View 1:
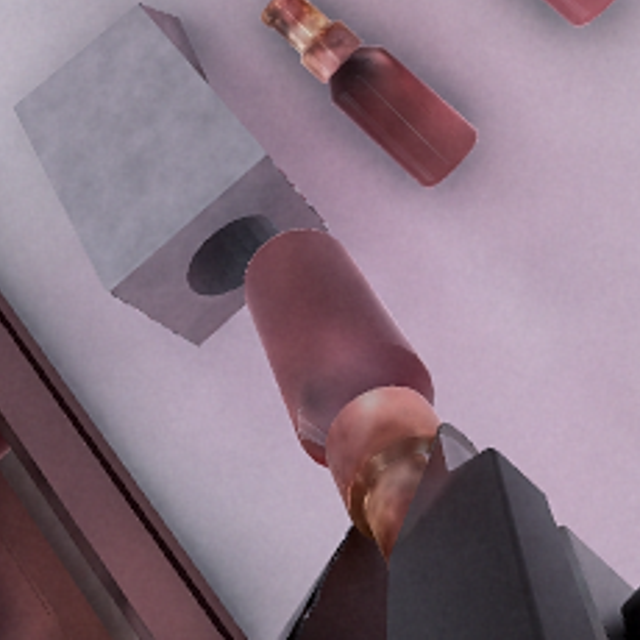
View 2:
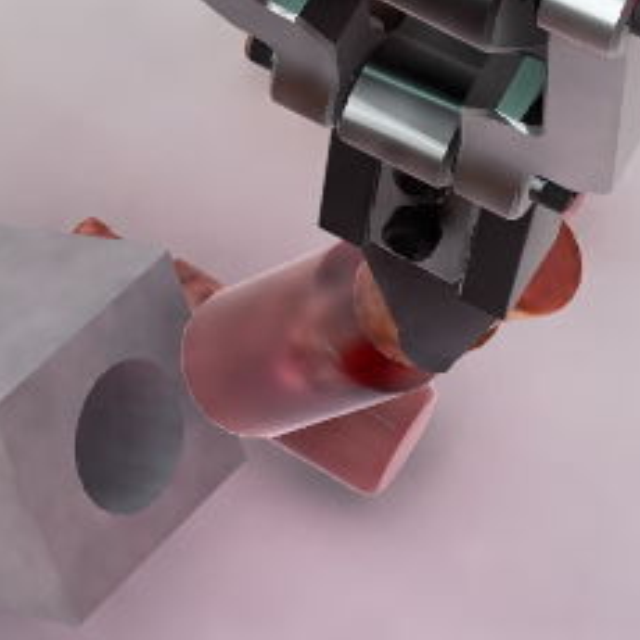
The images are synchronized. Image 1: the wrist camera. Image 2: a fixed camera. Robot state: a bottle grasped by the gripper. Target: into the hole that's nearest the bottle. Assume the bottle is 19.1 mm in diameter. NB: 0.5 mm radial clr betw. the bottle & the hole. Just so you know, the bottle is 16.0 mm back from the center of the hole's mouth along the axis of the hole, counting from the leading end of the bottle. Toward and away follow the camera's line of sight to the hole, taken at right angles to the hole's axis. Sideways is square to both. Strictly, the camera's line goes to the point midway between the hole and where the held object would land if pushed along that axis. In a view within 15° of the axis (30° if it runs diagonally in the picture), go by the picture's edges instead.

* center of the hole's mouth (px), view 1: (234, 256)
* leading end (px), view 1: (295, 274)
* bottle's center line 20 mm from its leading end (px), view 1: (334, 350)
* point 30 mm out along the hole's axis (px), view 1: (325, 386)
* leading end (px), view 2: (242, 365)
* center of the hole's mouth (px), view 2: (130, 436)
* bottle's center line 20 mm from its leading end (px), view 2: (328, 331)
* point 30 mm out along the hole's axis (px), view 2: (313, 473)
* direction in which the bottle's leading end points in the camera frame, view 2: [-0.43, 0.26, 0.87]
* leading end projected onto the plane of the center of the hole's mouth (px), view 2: (147, 349)
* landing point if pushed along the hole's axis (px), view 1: (247, 211)
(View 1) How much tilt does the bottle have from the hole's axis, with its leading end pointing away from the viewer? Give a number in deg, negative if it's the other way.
25
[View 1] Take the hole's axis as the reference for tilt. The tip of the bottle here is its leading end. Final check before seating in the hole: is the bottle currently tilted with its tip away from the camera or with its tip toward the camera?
It is tilted with its tip 25° away from the camera.
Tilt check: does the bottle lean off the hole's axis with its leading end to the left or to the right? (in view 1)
right
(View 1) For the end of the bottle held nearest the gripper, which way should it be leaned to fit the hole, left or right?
right
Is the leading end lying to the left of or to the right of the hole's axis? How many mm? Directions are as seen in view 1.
right, 7 mm
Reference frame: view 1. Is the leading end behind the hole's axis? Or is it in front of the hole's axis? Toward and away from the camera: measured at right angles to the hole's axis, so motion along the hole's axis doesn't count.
in front
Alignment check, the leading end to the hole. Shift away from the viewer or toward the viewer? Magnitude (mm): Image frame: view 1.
away, 9 mm
